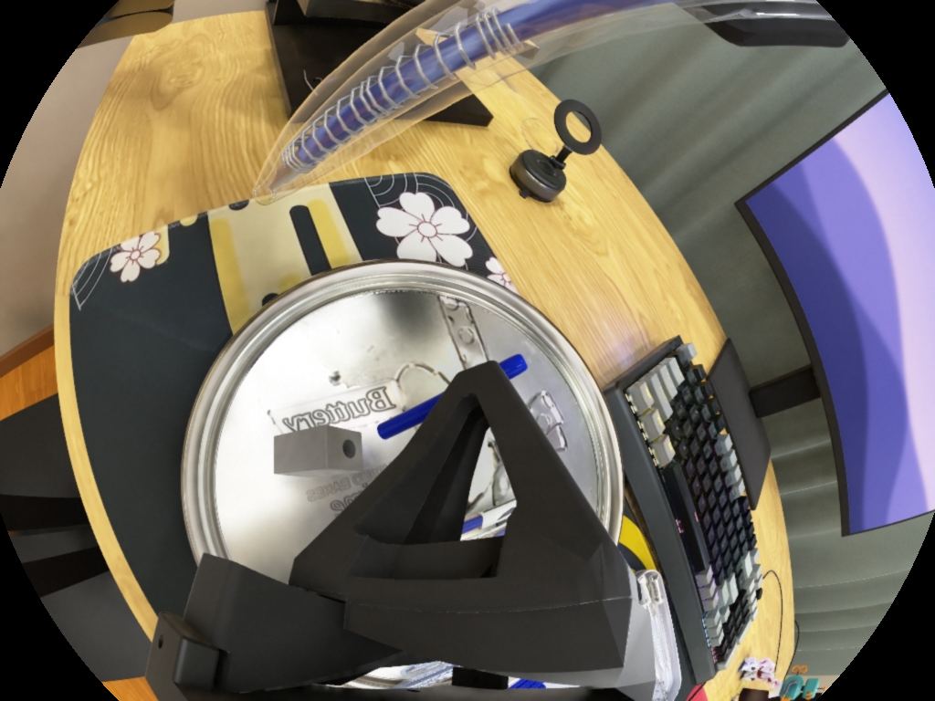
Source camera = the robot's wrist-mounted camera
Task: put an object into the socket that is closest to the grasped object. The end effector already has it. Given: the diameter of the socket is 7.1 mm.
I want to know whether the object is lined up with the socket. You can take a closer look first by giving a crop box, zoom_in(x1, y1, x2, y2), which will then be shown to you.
zoom_in(310, 340, 470, 500)
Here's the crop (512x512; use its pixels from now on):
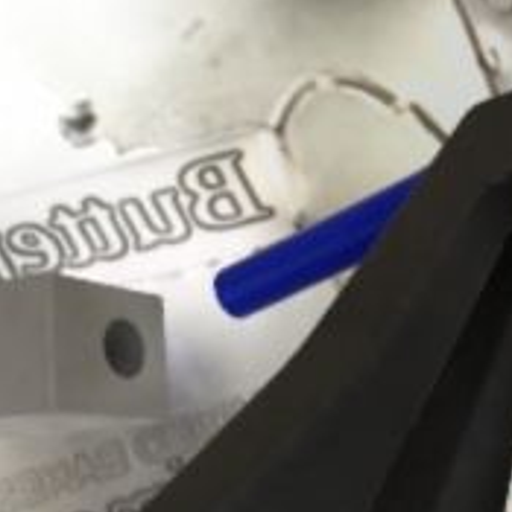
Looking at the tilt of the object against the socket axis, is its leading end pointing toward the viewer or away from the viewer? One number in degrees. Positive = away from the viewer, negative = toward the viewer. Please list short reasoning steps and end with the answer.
If it were straight, the object would be seen about 54° from end-on
It's seen about 60° from end-on
Its tail end leans 60 - 54 = 6° away from the viewer, so its leading end points toward the viewer
Answer: -6
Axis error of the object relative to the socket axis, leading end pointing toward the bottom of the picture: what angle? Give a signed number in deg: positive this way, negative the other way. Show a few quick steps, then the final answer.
Leading end at (229, 295)
20 mm back along its center line: (377, 223)
If it were straight, that would be at (383, 262)
The difference has a component of 40.1 px toward the top of the picture
At about 9.55 px/mm, that's 40.1 / 9.55 = 4.2 mm
Its tail end leans asin(4.2 / 20) = 12° that way, so its leading end points toward the bottom of the picture
Answer: 12
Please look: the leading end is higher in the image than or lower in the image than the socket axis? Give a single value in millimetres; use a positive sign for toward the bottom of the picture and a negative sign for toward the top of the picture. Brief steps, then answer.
Leading end at (229, 295), socket at (124, 348)
Gap along the axis ≈ 14.6 mm
Pushed straight in, it lands at (134, 314)
Its miss has a component of 31.7 px toward the top of the picture
Scale that way ≈ 8.45 px/mm
Offset = 31.7 / 8.45 = 3.8 mm
Answer: -3.8
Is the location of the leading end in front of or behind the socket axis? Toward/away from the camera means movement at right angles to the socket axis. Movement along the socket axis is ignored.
Behind
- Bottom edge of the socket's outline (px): (131, 378)
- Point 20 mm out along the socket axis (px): (260, 324)
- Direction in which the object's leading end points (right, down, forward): [-0.86, 0.46, 0.20]
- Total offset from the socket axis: 4.8 mm
